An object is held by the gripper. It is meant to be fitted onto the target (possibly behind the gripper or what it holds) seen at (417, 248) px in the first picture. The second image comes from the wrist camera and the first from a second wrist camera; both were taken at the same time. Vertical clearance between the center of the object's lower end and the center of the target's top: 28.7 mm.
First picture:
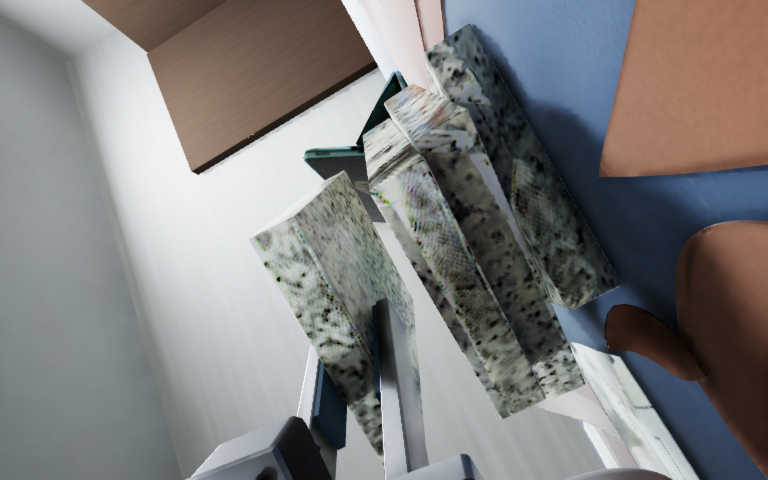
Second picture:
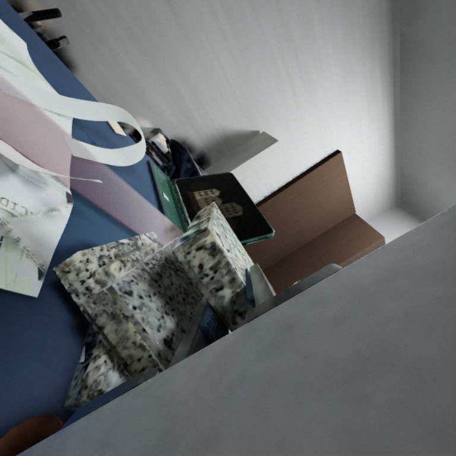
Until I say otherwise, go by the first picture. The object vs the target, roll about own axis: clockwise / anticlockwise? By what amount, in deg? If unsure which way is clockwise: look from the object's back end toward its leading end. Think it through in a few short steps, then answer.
Across its leading end, its midline runs from (326, 185) to (419, 356)
Matched to the target, that would run from (324, 188) to (418, 350)
So it's rolled about 6° anticlockwise
Final answer: anticlockwise, 6°
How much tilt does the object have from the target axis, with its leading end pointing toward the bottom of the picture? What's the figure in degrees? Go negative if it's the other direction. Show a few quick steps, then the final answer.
Leading end at (375, 276)
20 mm back along its center line: (344, 290)
If it were straight, that would be at (345, 292)
The difference has a component of 1.9 px toward the top of the picture
At about 1.76 px/mm, that's 1.9 / 1.76 = 1.1 mm
Its back end leans asin(1.1 / 20) = 3° that way, so its leading end points toward the bottom of the picture
Final answer: +3
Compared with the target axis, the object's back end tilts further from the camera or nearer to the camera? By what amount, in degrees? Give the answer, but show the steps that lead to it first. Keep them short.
Leading end at (375, 276)
20 mm back along its center line: (344, 290)
If it were straight, that would be at (345, 292)
The difference has a component of 0.3 px further from the camera
At about 0.48 px/mm, that's 0.3 / 0.48 = 0.6 mm
Its back end leans asin(0.6 / 20) = 2° that way, so its leading end points nearer to the camera
Final answer: further, 2°
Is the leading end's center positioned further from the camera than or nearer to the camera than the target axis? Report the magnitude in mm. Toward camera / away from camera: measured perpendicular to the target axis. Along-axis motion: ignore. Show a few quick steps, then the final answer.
The first picture: leading end at (375, 276), target at (417, 248)
The second picture: leading end at (228, 281), target at (202, 309)
Let g be the gap along the axis, d the offset away from the first picture's camera, and s the offset downward in the first picture
s ≈ 2.7 mm
In the first picture it looks 28.1 mm out along the axis: 1.0 g - 0.06 d = 28.1
In the second picture it looks -8.4 mm across the axis (down is positive): -0.68 d - 0.73 s = -8.4
Solving: g = 28.7 mm, d = 9.5 mm
Final answer: further, 9.5 mm
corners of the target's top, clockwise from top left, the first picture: (361, 135), (440, 276), (502, 421), (365, 186)
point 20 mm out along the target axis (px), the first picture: (384, 266)
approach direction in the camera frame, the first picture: [0.87, -0.47, -0.13]
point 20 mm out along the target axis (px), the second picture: (222, 296)
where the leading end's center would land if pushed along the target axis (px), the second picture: (199, 299)
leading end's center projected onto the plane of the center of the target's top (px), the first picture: (421, 252)
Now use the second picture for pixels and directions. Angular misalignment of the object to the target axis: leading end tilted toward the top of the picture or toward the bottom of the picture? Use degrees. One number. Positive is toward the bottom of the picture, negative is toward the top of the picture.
-1
